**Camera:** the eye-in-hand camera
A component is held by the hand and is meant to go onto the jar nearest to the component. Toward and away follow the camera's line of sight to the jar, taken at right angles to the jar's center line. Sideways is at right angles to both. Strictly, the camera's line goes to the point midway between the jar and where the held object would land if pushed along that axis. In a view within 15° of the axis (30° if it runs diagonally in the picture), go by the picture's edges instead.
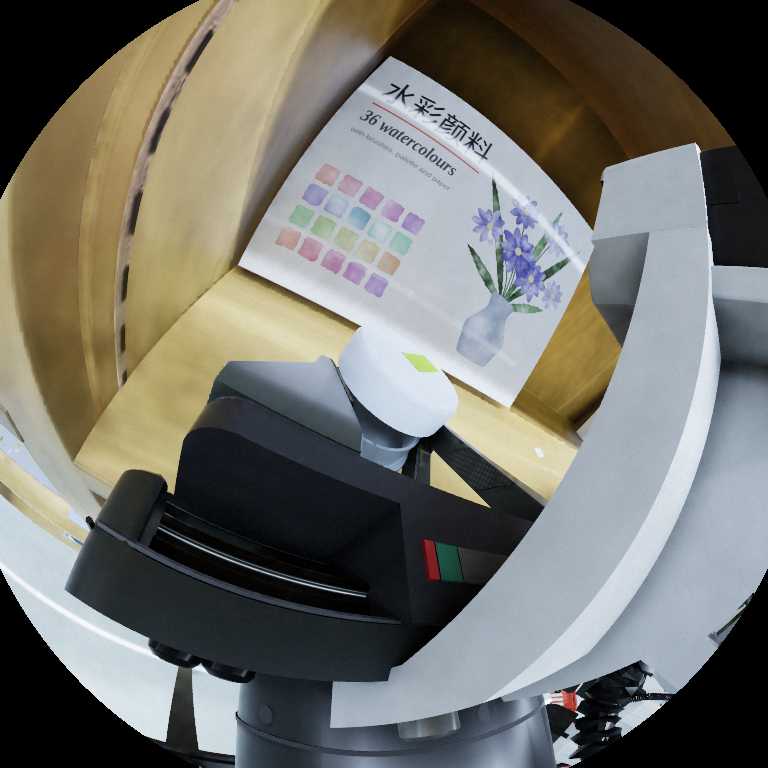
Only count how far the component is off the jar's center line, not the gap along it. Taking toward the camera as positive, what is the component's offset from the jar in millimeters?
-6.2 mm

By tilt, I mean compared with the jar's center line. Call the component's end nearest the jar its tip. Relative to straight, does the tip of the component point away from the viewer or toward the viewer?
toward
